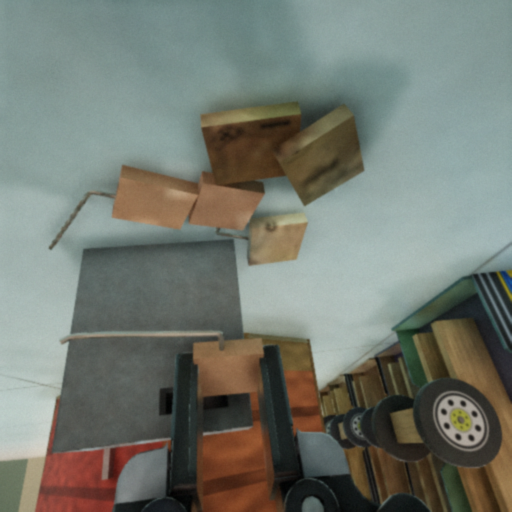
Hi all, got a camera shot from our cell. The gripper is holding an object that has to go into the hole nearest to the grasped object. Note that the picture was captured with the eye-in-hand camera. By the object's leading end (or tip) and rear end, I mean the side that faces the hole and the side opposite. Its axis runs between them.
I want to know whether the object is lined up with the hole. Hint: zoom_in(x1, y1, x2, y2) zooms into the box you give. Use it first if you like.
zoom_in(110, 250, 350, 490)
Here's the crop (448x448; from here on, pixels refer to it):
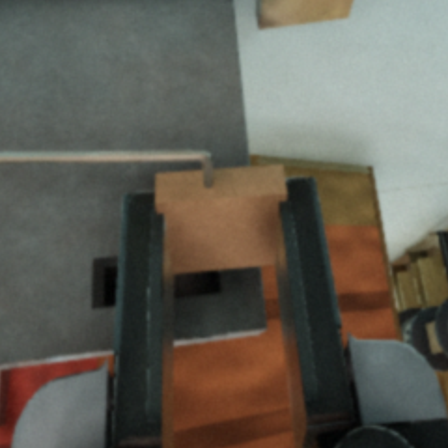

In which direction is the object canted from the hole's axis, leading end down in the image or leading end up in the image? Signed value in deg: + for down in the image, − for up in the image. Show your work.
Leading end at (223, 255)
30 mm back along its center line: (220, 164)
If it were straight, that would be at (223, 225)
The difference has a component of 63.9 px up in the image
At about 6.73 px/mm, that's 63.9 / 6.73 = 9.5 mm
Its rear end leans asin(9.5 / 30) = 18° that way, so its leading end points down in the image
Final answer: 18

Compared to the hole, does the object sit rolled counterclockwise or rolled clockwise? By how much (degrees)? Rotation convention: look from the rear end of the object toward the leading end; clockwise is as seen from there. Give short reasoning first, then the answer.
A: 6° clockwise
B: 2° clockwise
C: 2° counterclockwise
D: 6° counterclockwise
Across its leading end, its midline runs from (167, 260) to (278, 250)
Matched to the hole, that would run from (167, 261) to (278, 248)
So it's rolled about 2° clockwise
Final answer: B

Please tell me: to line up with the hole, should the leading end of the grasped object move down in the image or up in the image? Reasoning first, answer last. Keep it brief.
Leading end at (223, 255), hole at (156, 275)
Gap along the axis ≈ 6.5 mm
Pushed straight in, it lands at (223, 259)
Its miss has a component of 16.6 px up in the image
Scale that way ≈ 5.49 px/mm
Offset = 16.6 / 5.49 = 3.0 mm
Final answer: down

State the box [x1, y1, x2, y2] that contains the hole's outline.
[91, 244, 220, 309]

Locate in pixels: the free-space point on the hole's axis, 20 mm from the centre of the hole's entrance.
(144, 262)

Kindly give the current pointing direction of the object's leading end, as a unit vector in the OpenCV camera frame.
[-0.04, 0.74, 0.67]

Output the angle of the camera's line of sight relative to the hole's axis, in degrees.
8°

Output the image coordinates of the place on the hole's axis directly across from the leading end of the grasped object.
(153, 271)
